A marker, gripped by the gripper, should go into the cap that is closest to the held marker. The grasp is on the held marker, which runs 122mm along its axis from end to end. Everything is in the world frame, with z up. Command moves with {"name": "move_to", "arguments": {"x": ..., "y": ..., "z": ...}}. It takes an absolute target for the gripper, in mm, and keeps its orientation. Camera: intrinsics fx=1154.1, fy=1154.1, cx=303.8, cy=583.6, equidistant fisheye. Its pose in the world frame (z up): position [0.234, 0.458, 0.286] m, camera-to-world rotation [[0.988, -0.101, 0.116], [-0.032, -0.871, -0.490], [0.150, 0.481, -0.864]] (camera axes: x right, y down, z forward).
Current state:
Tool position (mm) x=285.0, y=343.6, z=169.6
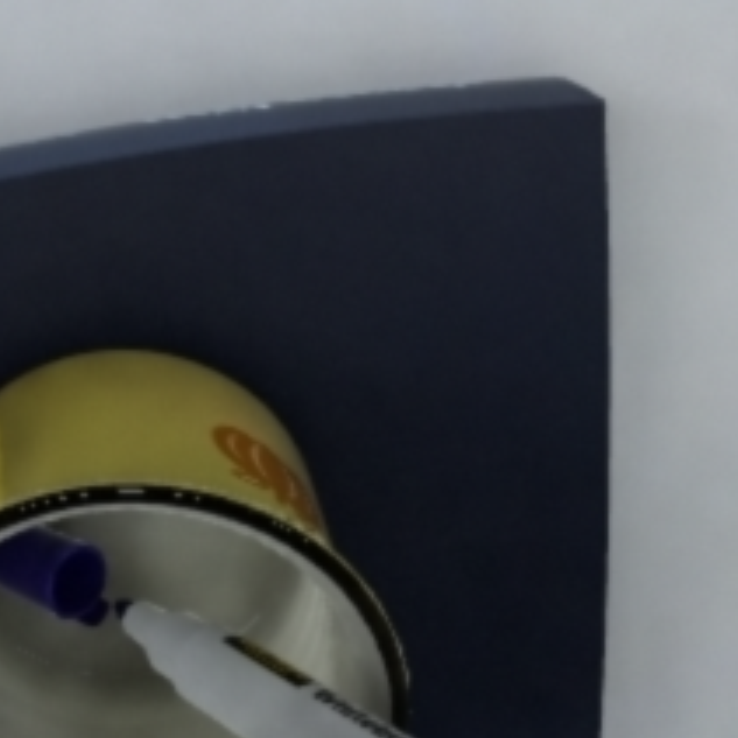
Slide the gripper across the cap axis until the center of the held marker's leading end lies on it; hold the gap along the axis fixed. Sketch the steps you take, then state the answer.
Now at x=285.0, y=343.6, z=169.6
Move by x=-2.2, y=3.7, z=2.0
x: 285.0 - 2.2 = 282.8
y: 343.6 + 3.7 = 347.3
z: 169.6 + 2.0 = 171.6
Answer: {"name": "move_to", "arguments": {"x": 282.8, "y": 347.3, "z": 171.6}}
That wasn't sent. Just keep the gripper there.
{"name": "move_to", "arguments": {"x": 285.0, "y": 343.6, "z": 169.6}}
